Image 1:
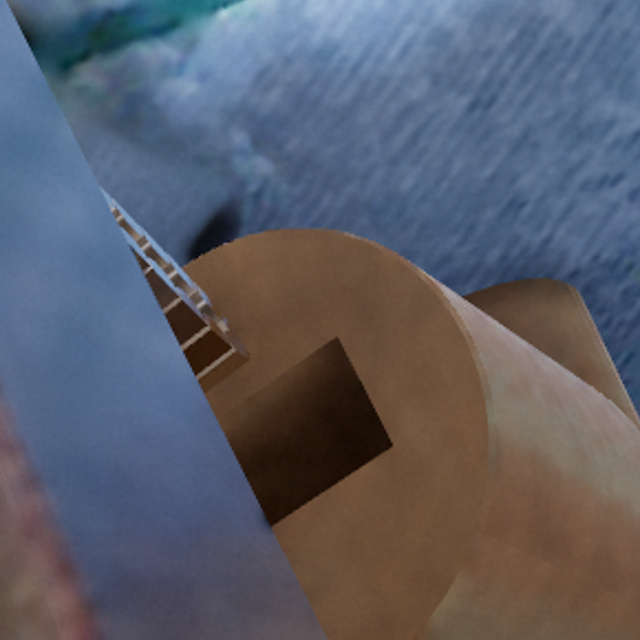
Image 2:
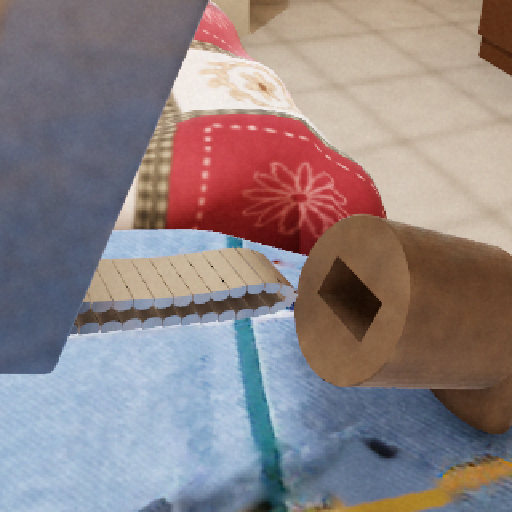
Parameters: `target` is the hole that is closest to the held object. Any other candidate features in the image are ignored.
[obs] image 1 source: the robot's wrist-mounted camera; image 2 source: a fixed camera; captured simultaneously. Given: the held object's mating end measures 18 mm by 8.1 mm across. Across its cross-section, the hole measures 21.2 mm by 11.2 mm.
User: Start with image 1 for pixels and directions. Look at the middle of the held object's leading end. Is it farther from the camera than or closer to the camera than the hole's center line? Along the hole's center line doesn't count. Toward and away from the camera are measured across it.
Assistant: closer

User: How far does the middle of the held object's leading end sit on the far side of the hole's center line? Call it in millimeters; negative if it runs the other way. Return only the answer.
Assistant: -2

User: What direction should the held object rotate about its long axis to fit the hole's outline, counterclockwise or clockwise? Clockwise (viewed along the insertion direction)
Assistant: clockwise

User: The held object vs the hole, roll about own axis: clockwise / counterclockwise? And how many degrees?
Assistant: counterclockwise, 6.9°

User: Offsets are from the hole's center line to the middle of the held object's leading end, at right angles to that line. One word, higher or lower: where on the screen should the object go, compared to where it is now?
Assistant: higher

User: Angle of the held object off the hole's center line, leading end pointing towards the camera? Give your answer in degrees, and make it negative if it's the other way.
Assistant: 9.5

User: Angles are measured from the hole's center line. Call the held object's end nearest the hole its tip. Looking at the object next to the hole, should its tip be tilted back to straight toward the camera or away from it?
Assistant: Its tip should be tilted back away from the camera.

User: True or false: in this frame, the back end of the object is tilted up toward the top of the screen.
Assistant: True

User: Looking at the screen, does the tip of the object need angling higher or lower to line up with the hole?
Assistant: Higher

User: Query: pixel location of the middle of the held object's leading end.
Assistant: x=154, y=417

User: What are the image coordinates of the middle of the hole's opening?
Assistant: x=267, y=455

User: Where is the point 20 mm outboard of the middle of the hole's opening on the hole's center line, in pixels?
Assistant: x=146, y=402

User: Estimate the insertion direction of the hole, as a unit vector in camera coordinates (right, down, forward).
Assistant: [0.53, 0.39, 0.75]

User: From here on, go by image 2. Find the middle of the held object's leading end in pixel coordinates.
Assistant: x=280, y=278

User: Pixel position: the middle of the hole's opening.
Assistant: x=348, y=297

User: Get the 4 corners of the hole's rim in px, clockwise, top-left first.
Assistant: x=337, y=255, x=382, y=303, x=360, y=343, x=317, y=292

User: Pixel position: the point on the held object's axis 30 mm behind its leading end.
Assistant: x=140, y=288

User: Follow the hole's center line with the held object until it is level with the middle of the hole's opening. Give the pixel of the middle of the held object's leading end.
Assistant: x=351, y=288

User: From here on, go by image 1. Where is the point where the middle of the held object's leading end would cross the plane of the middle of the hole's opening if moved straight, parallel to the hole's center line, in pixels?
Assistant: x=283, y=472
